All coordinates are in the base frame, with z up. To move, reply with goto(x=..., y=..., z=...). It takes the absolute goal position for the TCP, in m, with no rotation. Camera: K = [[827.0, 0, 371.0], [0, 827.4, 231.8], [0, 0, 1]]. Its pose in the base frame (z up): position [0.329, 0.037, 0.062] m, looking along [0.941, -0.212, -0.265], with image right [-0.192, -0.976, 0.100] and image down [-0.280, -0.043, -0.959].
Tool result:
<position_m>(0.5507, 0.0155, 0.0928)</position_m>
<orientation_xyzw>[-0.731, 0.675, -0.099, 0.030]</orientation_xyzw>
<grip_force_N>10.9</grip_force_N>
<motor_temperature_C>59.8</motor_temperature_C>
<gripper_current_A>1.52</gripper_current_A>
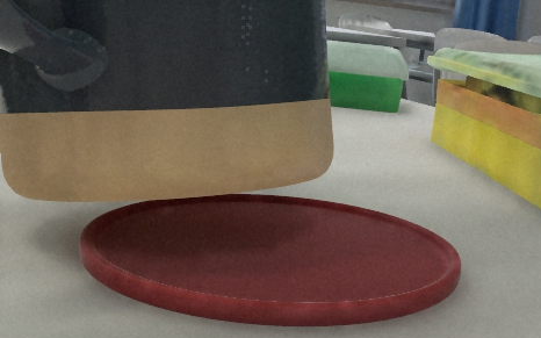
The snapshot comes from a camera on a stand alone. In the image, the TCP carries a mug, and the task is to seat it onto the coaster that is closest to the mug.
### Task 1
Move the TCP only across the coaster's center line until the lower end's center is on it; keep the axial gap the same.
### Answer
goto(x=0.5385, y=-0.0086, z=0.0928)
